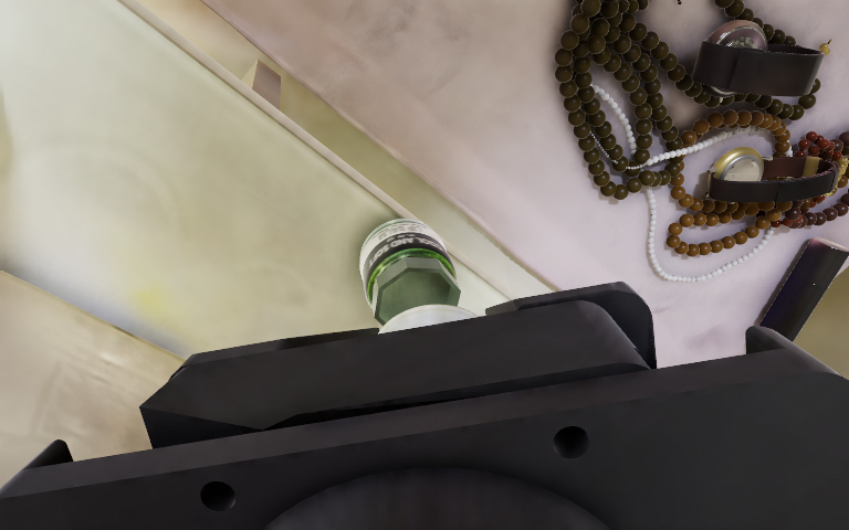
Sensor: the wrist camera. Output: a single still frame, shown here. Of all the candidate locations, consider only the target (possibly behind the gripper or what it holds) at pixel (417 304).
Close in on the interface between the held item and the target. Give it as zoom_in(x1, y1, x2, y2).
zoom_in(320, 190, 550, 420)
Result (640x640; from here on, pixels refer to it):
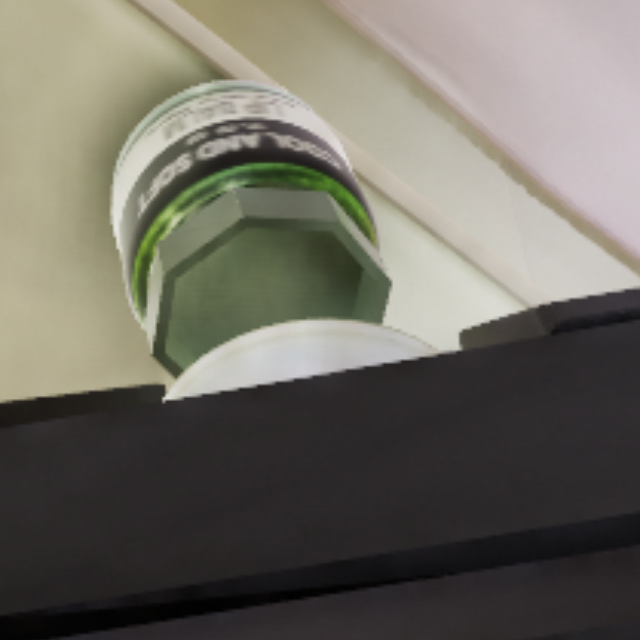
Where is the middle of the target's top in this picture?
[272, 318]
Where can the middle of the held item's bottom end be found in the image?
[316, 440]
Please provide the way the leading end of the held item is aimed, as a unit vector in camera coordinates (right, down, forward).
[-0.06, -0.62, 0.78]
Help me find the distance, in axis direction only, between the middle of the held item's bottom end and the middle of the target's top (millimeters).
22 mm
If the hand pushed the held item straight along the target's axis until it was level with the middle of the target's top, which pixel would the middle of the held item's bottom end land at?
[274, 316]
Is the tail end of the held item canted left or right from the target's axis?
Left
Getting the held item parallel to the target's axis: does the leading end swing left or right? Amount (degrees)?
Left, 10 degrees
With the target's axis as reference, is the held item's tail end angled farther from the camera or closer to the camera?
Farther
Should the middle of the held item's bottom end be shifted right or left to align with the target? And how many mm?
0 mm
